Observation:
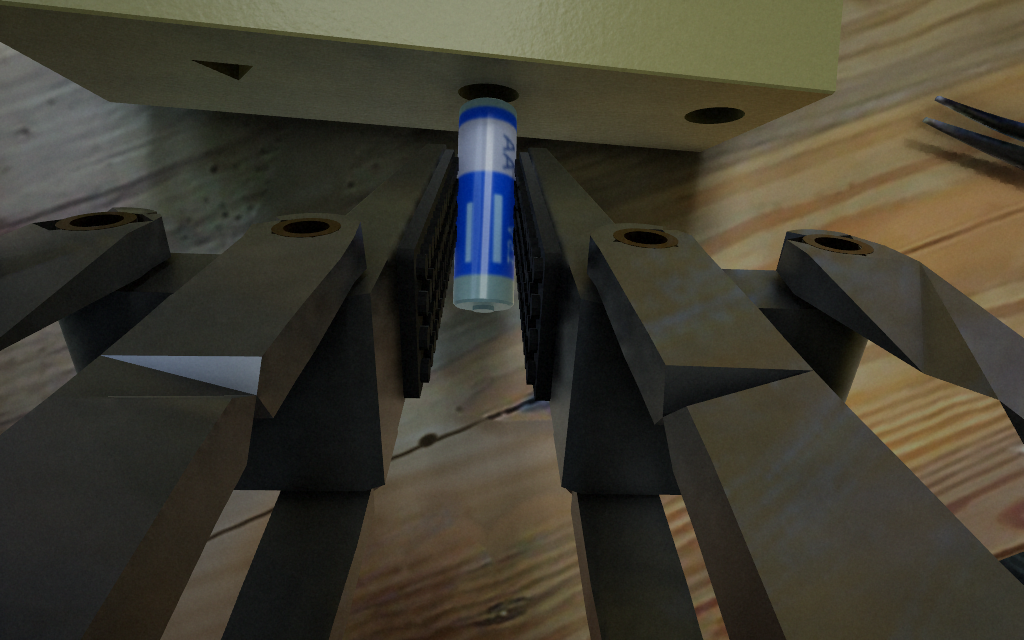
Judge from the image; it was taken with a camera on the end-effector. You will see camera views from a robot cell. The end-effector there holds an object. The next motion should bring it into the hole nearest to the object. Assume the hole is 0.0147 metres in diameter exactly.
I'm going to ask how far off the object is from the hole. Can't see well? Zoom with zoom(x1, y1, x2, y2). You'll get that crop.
zoom(380, 60, 670, 350)
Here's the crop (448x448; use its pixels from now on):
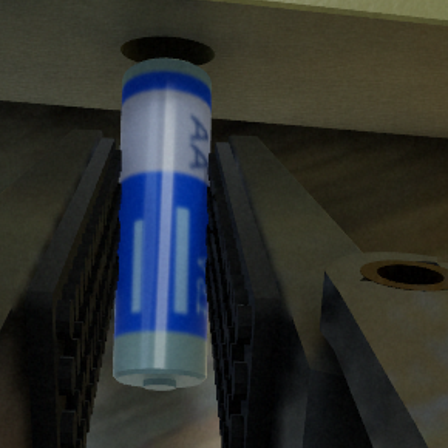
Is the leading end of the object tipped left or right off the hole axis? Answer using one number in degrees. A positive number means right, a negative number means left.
-1
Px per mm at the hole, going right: 6.4
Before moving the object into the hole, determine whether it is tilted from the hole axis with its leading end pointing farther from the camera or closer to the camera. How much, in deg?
Farther, 13°
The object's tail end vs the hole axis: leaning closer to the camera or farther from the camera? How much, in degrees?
Closer, 13°
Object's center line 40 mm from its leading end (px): (161, 328)
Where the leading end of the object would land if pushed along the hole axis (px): (168, 53)
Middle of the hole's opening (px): (167, 52)
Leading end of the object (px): (167, 80)
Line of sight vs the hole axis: 72°
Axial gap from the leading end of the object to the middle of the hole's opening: 4.0 mm
